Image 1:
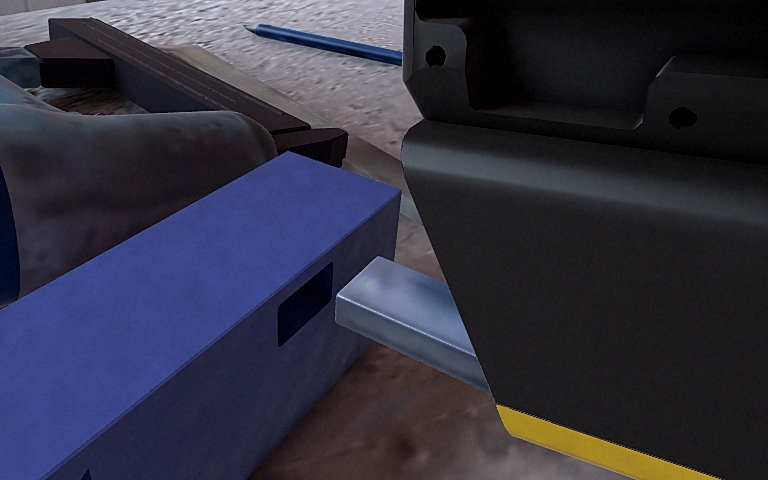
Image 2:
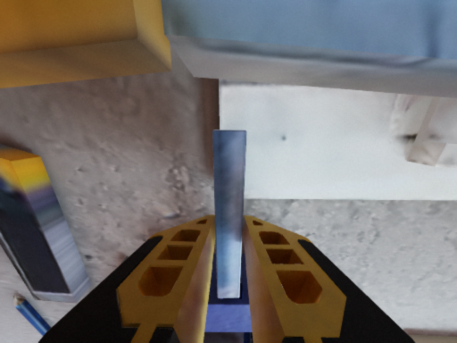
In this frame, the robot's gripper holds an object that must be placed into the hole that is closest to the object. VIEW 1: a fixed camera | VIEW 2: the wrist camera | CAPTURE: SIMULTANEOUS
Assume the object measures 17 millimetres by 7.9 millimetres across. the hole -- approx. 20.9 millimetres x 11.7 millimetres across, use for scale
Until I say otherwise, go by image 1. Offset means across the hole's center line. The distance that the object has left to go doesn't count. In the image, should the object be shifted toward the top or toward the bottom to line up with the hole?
Toward the bottom
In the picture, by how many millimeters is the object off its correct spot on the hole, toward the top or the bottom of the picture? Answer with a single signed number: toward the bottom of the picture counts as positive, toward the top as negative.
-7.3 mm
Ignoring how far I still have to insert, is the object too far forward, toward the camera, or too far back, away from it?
It's too far forward.
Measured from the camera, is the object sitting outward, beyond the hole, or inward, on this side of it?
Inward
